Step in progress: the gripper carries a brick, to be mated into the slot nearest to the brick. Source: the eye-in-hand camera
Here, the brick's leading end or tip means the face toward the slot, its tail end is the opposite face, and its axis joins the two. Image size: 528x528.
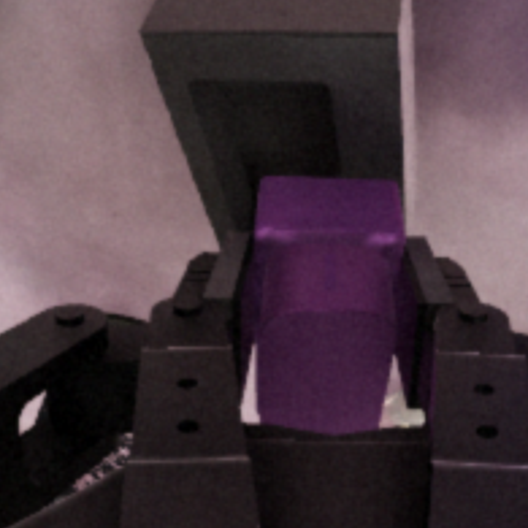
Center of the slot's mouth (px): (278, 178)
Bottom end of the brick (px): (322, 283)
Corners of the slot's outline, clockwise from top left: (185, 79), (329, 82), (352, 256), (242, 247)
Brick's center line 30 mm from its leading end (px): (321, 381)
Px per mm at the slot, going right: 4.2
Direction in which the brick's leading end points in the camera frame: [0.05, -0.52, 0.85]
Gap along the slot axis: 17.5 mm
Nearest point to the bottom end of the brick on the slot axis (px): (263, 238)
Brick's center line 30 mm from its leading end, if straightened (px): (299, 398)
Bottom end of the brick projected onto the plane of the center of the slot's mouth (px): (333, 225)

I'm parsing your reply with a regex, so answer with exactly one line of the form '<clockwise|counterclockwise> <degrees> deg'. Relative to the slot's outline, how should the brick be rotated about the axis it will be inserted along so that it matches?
counterclockwise 8 deg

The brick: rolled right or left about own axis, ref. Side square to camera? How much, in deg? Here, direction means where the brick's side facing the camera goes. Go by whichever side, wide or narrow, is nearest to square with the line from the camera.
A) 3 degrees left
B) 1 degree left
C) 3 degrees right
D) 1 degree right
C

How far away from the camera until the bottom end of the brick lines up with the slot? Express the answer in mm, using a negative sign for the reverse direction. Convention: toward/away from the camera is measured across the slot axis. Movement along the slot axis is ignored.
-14.3

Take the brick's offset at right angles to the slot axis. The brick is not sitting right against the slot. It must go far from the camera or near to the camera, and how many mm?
Near to the camera, by 14.3 mm.

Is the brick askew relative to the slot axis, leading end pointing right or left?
Left

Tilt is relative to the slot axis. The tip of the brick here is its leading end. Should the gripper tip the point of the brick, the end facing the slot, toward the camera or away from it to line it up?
Toward the camera
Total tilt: 19 degrees
